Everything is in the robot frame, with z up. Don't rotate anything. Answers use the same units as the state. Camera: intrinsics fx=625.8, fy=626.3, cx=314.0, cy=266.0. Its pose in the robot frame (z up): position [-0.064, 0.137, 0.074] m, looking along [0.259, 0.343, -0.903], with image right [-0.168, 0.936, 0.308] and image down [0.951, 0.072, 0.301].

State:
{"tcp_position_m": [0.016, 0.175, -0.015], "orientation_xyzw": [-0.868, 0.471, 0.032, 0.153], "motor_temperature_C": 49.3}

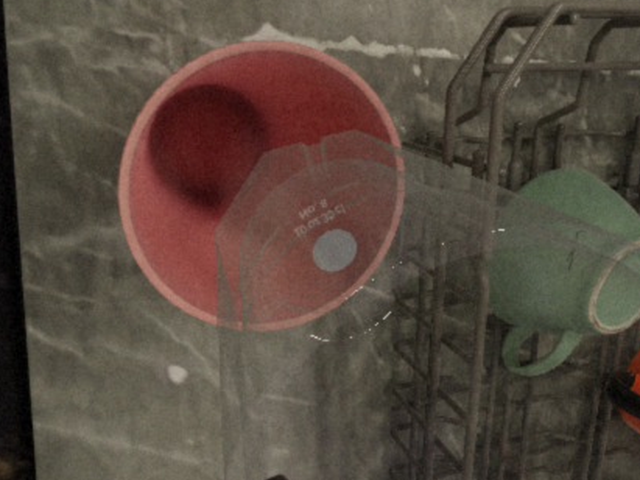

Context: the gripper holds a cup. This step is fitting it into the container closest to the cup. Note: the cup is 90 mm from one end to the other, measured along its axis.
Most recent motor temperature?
49.3 C
